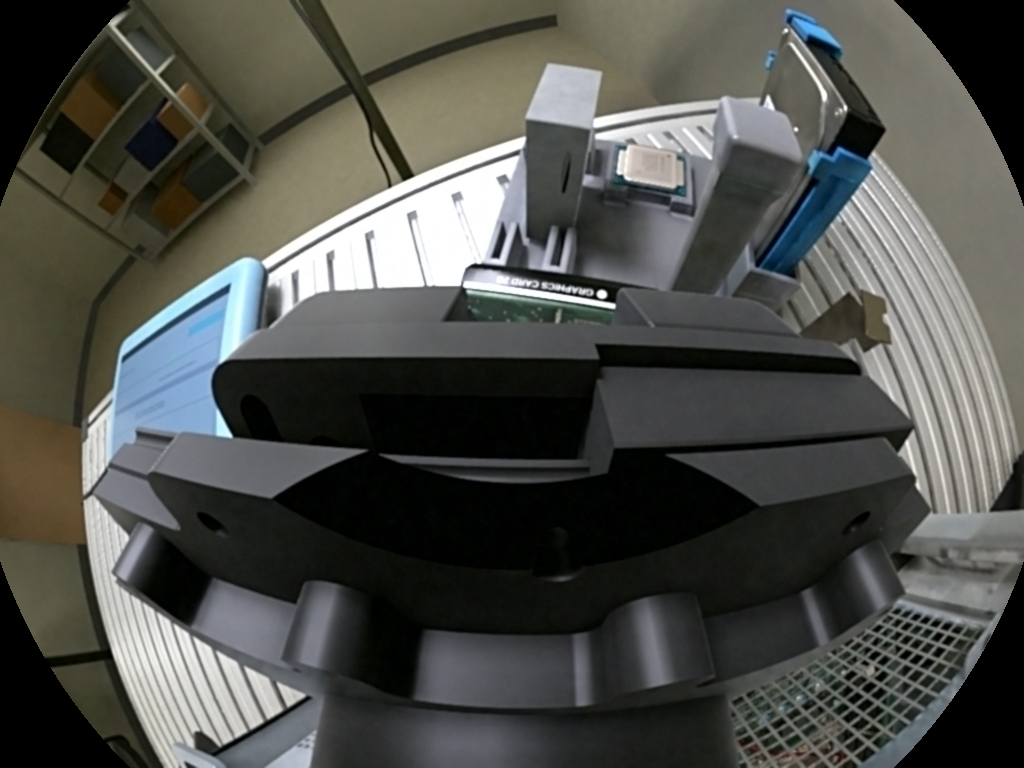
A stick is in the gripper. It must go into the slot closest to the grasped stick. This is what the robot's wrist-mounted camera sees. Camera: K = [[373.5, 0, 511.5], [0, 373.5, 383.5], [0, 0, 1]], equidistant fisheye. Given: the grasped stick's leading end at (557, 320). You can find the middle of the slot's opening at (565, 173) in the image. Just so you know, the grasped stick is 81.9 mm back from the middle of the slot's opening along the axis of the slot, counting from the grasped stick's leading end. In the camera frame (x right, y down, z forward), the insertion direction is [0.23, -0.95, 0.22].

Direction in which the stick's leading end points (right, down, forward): [0.23, -0.95, 0.22]
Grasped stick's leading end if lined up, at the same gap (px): (532, 308)
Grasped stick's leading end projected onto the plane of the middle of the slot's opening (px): (584, 186)
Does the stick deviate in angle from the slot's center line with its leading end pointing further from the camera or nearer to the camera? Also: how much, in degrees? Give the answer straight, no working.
0°
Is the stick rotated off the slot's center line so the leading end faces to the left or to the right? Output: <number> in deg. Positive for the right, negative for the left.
0
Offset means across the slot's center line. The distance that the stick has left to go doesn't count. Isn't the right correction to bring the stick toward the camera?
Yes
